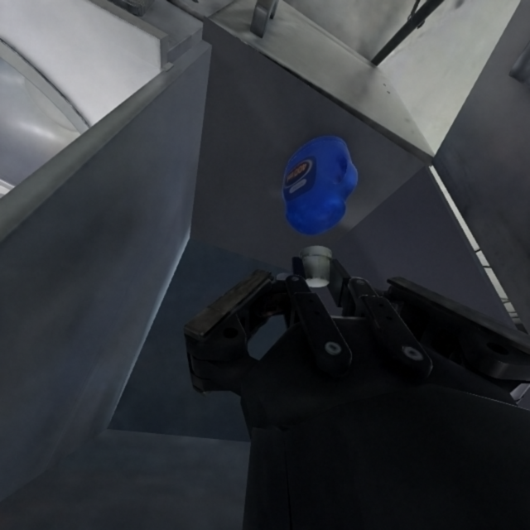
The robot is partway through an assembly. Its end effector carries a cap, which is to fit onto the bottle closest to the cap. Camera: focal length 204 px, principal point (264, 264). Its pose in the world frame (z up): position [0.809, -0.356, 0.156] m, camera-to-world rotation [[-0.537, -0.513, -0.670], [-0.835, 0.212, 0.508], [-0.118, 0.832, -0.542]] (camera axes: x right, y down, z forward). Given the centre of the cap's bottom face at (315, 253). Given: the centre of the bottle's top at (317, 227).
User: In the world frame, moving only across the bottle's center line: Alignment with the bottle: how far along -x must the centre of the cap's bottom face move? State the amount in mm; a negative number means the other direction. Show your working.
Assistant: Move right ≈ 2.3 mm, along [-0.34, -0.94, 0.00]
Move to the far side ≈ 0.3 mm, along [-0.94, 0.34, 0.00]
x: 2.3 × -0.34 + 0.3 × -0.94 = -1.1 mm
Answer: 1.1
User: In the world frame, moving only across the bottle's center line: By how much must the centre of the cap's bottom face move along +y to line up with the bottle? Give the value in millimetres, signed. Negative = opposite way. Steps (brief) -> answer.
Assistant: Move right ≈ 2.3 mm, along [-0.34, -0.94, 0.00]
Move to the far side ≈ 0.3 mm, along [-0.94, 0.34, 0.00]
y: 2.3 × -0.94 + 0.3 × 0.34 = -2.1 mm
Answer: -2.1
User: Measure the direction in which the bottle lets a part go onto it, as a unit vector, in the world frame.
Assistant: [0.00, 0.00, -1.00]
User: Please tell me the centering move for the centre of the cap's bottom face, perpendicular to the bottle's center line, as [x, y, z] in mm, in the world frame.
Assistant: [-1.1, -2.0, 0.0]
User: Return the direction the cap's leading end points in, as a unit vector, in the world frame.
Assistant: [0.13, -0.04, -0.99]
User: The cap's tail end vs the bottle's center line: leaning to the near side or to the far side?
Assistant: Far side
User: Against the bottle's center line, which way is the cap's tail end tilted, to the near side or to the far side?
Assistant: Far side
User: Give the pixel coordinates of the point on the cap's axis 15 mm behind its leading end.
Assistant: (315, 270)
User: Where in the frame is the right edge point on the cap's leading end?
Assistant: (331, 253)
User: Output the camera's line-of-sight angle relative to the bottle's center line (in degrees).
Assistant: 46
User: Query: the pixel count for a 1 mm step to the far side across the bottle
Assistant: 0.8
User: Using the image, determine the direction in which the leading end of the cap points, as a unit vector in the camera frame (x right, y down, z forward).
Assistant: [0.08, -0.90, 0.43]
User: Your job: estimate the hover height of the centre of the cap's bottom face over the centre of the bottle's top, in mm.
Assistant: 28.3
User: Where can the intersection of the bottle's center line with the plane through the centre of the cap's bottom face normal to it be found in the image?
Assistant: (318, 253)
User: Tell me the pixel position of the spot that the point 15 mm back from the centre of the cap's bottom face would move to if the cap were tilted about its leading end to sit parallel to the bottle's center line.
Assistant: (315, 269)
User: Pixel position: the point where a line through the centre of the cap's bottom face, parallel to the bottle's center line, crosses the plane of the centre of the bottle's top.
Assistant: (314, 227)
